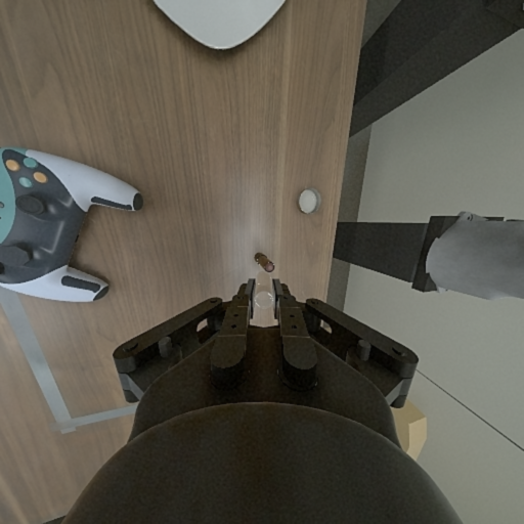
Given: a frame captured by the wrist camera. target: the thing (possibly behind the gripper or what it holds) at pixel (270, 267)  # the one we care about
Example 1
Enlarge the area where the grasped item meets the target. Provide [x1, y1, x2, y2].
[210, 220, 320, 330]
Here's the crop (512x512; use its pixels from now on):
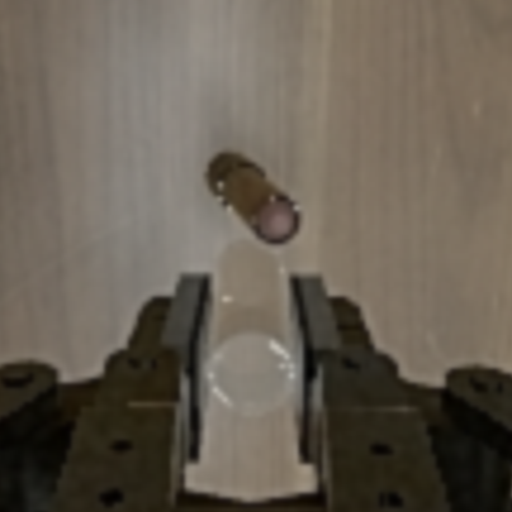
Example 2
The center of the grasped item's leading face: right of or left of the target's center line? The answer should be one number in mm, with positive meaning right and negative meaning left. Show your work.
Leading end at (249, 271), target at (280, 223)
Gap along the axis ≈ 19.3 mm
Pushed straight on, it lands at (231, 248)
Its miss has a component of 48.9 px left
Scale that way ≈ 3.42 px/mm
Offset = 48.9 / 3.42 = 14.3 mm
So: -14.3
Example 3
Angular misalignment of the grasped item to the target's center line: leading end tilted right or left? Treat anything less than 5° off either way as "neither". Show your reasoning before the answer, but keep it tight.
Leading end at (249, 271)
50 mm back along its center line: (250, 368)
If it were straight, that would be at (317, 361)
The difference has a component of 64.6 px left
At about 5.02 px/mm, that's 64.6 / 5.02 = 12.9 mm
Its back end leans asin(12.9 / 50) = 15° that way, so its leading end points right
So: Right
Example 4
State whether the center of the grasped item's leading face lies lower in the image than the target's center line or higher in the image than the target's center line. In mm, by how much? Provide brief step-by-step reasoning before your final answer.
Leading end at (249, 271), target at (280, 223)
Gap along the axis ≈ 19.3 mm
Pushed straight on, it lands at (231, 248)
Its miss has a component of 21.0 px down in the image
Scale that way ≈ 3.4 px/mm
Offset = 21.0 / 3.4 = 6.2 mm
So: Lower, 6.2 mm
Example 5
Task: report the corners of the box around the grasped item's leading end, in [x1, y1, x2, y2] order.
[214, 238, 284, 304]
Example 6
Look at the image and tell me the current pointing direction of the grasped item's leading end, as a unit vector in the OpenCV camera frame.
[0.01, -0.26, 0.96]
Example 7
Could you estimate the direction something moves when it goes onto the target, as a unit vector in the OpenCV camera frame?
[-0.25, -0.25, 0.94]
